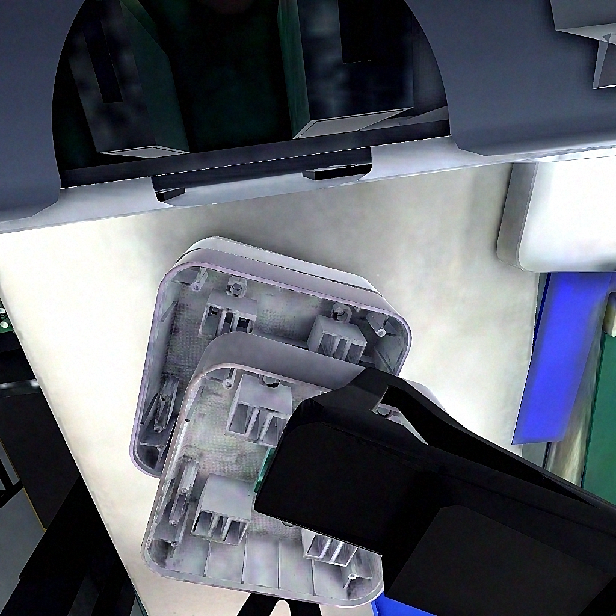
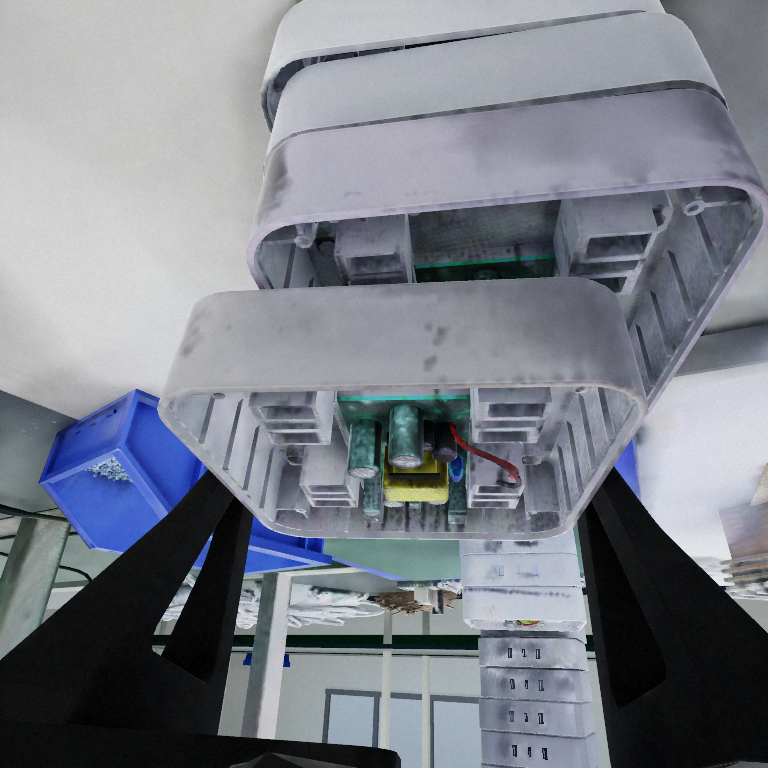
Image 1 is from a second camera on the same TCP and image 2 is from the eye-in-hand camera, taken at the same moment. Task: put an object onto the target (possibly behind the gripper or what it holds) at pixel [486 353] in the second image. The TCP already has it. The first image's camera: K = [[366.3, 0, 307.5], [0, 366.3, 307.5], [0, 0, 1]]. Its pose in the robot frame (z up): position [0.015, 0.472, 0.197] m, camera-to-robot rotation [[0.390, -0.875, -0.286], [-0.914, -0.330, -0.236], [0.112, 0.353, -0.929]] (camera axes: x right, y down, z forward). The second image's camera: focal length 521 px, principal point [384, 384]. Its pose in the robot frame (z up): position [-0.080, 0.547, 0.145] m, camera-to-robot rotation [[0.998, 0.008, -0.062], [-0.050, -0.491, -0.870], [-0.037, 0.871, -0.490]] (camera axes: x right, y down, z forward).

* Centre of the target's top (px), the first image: [268, 399]
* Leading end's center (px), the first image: [296, 455]
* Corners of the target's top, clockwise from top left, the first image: [162, 250], [424, 318], [343, 504], [122, 475]
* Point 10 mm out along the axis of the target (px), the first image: [268, 415]
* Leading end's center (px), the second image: [406, 401]
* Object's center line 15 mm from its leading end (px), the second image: [405, 452]
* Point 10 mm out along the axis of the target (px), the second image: [489, 390]
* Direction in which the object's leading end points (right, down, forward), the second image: [0.04, -0.85, 0.53]
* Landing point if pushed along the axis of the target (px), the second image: [406, 391]
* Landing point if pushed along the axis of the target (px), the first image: [295, 449]

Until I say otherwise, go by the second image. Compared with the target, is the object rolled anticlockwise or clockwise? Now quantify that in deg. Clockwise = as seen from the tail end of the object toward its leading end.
3° clockwise

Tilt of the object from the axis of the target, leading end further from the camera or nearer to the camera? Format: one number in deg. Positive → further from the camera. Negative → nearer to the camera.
+3

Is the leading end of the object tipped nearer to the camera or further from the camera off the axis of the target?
Further

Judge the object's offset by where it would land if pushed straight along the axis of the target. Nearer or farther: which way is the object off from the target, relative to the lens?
Farther

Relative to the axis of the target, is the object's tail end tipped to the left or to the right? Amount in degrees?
0°
